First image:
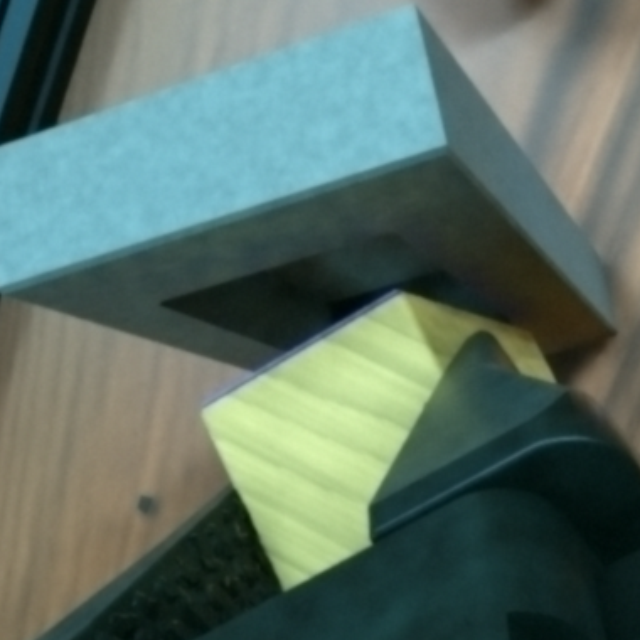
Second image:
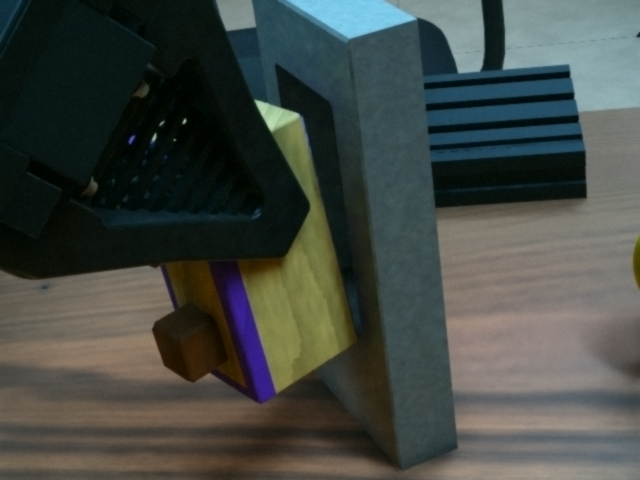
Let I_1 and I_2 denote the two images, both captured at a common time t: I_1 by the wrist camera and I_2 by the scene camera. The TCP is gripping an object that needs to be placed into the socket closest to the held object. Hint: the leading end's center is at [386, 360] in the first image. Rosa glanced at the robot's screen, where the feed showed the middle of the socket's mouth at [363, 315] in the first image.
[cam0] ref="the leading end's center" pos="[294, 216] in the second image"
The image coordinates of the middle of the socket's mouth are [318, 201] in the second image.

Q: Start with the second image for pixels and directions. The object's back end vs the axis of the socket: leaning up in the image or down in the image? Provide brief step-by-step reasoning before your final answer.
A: Leading end at [294, 216]
30 mm back along its center line: [195, 272]
If it were straight, that would be at [181, 254]
The difference has a component of 22.0 px down in the image
At about 4.23 px/mm, that's 22.0 / 4.23 = 5.2 mm
Its back end leans asin(5.2 / 30) = 10° that way, so its leading end points up in the image
Final answer: Down
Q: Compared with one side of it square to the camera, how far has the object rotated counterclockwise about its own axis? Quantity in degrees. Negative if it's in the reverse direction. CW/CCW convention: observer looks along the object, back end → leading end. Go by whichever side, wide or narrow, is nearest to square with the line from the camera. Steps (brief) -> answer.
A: Across its leading end, its midline runs from [263, 99] to [323, 322]
Square to the camera, that would run from [230, 103] to [358, 328]
So it's rolled about 31° clockwise
Final answer: -31
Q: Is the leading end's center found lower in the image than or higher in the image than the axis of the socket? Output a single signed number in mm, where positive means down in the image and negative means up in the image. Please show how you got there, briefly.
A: Leading end at [294, 216], socket at [318, 201]
Gap along the axis ≈ 7.5 mm
Pushed straight in, it lands at [322, 207]
Its miss has a component of 6.1 px down in the image
Scale that way ≈ 4.04 px/mm
Offset = 6.1 / 4.04 = 1.5 mm
Final answer: +1.5
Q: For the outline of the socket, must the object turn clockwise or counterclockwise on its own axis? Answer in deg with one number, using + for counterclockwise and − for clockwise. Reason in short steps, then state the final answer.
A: Across its leading end, its midline runs from [263, 99] to [323, 322]
Matched to the socket, that would run from [268, 100] to [319, 320]
So it's rolled about 3° counterclockwise
Final answer: -3
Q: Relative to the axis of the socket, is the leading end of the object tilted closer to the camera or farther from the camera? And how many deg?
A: Farther, 10 deg
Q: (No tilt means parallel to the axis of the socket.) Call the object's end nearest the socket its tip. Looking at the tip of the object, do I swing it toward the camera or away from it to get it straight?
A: Toward
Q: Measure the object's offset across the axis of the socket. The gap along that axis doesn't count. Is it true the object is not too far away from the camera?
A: Yes
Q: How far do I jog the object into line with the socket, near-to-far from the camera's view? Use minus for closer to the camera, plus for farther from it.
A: +1.2 mm
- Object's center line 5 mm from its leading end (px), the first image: [400, 389]
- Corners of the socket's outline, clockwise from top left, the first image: [154, 303], [392, 230], [516, 324], [343, 373]
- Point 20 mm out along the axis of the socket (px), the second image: [244, 226]
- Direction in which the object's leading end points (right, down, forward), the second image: [0.77, -0.45, 0.46]
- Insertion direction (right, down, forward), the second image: [0.90, -0.31, 0.32]
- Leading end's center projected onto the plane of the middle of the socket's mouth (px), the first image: [376, 313]
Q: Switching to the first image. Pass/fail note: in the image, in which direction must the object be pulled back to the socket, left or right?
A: Left
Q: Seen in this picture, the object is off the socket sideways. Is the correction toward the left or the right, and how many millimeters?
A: Toward the left, 1.9 mm
